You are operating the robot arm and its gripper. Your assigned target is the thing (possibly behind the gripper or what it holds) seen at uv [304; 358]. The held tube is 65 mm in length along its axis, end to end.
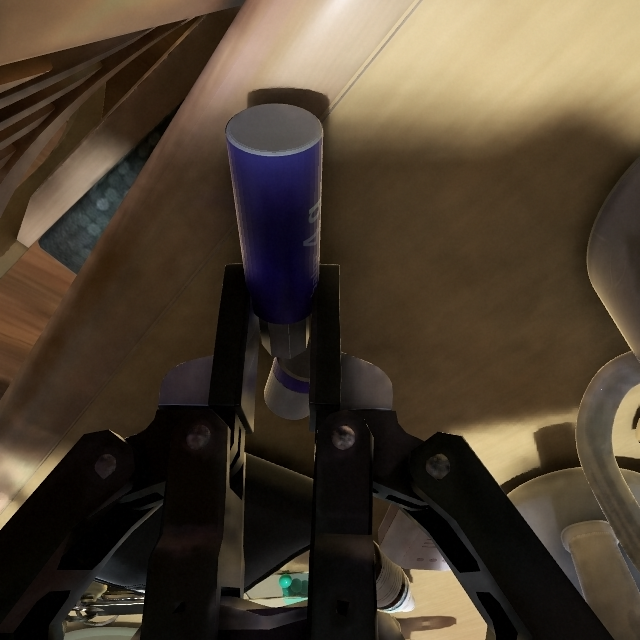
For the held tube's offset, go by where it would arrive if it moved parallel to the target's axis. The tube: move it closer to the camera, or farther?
Farther

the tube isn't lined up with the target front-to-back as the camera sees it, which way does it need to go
back, away from the camera

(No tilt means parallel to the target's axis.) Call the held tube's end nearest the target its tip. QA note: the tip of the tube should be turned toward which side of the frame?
Left

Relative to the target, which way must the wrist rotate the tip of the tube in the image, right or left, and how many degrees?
Left, 12 degrees

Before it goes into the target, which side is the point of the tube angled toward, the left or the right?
It's angled toward the right.

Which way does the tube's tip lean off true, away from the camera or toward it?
Away

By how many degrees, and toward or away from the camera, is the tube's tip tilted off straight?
11 degrees, away from the camera.

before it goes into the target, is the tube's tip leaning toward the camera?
no

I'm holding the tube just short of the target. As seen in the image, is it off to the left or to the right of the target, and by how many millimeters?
To the left, 7 mm

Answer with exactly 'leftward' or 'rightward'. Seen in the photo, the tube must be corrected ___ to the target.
rightward
